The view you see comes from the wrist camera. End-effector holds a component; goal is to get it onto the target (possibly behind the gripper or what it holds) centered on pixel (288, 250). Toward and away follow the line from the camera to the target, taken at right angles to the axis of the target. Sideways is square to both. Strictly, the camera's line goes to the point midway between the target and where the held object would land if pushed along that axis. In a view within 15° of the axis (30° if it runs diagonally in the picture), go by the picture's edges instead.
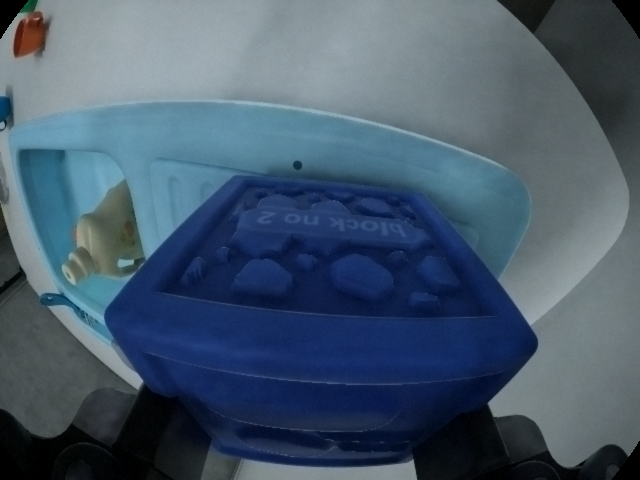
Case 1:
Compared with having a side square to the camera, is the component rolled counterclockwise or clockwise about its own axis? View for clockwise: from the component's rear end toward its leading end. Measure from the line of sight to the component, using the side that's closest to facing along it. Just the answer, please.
Clockwise

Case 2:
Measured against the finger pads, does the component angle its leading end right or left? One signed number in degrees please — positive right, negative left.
0

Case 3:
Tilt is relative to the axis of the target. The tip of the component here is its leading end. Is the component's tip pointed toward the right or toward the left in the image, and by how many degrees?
Toward the left, 9°

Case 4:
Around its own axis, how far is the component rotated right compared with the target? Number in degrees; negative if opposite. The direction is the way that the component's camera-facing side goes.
-4

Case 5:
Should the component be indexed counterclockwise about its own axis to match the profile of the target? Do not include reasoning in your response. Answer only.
No

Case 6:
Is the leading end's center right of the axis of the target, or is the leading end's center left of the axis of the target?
Right

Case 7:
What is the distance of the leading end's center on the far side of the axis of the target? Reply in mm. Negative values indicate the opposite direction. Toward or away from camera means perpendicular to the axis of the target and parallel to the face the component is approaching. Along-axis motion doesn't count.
-7.2

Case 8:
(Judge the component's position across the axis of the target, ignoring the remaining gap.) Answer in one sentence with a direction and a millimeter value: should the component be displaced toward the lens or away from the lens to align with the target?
It should be displaced 7.2 mm away from the lens.

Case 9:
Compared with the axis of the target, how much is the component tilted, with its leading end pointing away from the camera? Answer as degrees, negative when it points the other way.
4

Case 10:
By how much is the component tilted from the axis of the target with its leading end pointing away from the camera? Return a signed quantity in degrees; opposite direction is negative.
4

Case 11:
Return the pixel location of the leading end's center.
(321, 263)

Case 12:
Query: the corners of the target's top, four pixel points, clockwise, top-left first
(147, 158), (485, 229), (426, 333), (163, 262)

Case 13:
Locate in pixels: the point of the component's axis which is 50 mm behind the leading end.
(315, 423)

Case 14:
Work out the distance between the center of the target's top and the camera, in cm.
9.2 cm

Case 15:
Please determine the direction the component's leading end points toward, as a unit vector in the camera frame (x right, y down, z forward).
[0.02, -0.49, 0.87]

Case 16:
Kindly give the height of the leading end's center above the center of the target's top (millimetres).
8.3 mm

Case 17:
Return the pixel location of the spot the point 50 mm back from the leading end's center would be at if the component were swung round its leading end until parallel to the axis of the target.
(268, 418)
